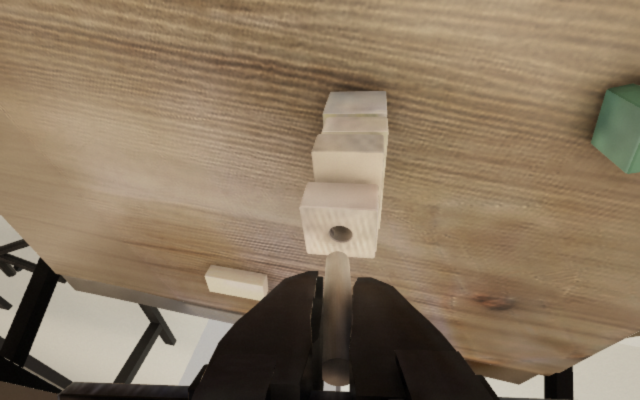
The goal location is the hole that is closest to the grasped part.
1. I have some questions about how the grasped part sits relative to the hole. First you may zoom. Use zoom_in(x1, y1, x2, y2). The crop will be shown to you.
zoom_in(280, 200, 430, 350)
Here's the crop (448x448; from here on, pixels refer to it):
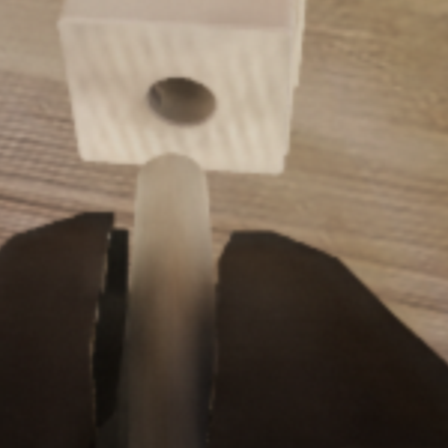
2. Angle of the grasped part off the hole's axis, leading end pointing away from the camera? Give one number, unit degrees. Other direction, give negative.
21
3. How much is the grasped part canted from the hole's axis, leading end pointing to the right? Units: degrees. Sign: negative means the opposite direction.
-4
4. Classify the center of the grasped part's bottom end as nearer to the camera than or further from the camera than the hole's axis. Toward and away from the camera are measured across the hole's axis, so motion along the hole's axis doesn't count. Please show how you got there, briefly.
Leading end at [171, 182], hole at [180, 104]
Gap along the axis ≈ 9.8 mm
Pushed straight in, it lands at [179, 125]
Its miss has a component of 21.2 px further from the camera
Scale that way ≈ 4.76 px/mm
Offset = 21.2 / 4.76 = 4.5 mm
Answer: Further
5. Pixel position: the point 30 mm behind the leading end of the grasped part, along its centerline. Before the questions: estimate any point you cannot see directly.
[172, 350]
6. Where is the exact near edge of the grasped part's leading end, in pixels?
[174, 151]
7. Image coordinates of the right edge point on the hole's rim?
[215, 109]
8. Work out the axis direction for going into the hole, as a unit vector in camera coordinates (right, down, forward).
[0.16, -0.65, 0.75]
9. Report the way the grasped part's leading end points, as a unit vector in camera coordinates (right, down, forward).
[0.06, -0.35, 0.94]
